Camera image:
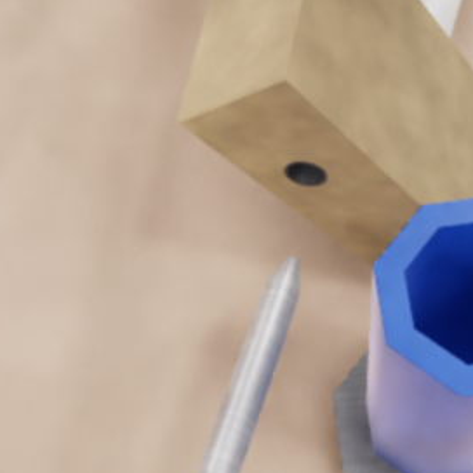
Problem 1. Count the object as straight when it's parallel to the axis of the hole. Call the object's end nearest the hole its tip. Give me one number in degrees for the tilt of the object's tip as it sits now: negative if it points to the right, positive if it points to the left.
-7°
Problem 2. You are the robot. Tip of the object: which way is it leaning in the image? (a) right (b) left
a
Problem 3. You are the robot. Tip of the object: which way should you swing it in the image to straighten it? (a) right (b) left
b
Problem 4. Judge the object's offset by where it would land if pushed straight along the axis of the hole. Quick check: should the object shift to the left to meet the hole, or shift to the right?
It should shift to the left.
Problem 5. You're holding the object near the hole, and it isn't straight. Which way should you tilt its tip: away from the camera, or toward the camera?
toward
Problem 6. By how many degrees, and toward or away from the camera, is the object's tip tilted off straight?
5 degrees, away from the camera.
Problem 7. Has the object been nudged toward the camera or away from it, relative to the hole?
Away from it
